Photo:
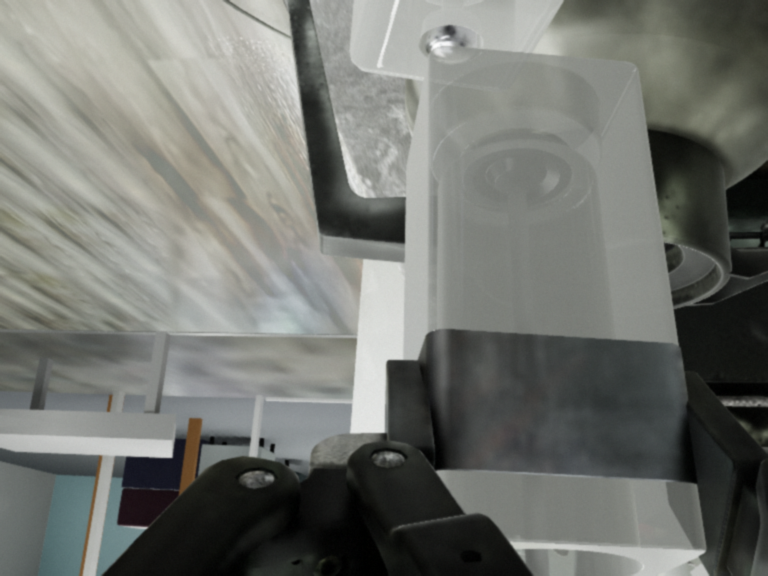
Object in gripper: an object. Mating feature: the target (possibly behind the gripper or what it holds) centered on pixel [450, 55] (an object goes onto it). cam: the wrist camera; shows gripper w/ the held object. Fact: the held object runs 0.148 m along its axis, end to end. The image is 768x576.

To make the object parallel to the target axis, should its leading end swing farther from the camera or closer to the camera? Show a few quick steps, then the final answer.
If it were straight, the object would be seen about 60° from end-on
It's seen about 51° from end-on
Its back end leans 60 - 51 = 9° closer to the camera, so its leading end points farther from the camera
Answer: closer
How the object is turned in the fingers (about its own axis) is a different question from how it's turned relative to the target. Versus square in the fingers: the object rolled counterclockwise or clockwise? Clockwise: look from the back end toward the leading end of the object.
clockwise
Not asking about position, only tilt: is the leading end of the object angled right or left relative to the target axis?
left
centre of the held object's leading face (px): (512, 119)
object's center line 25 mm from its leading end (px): (517, 206)
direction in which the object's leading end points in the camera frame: [0.03, -0.88, 0.47]
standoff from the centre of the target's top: 18.2 mm
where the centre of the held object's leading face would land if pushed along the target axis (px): (513, 55)
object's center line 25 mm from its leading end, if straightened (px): (511, 214)
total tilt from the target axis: 9°
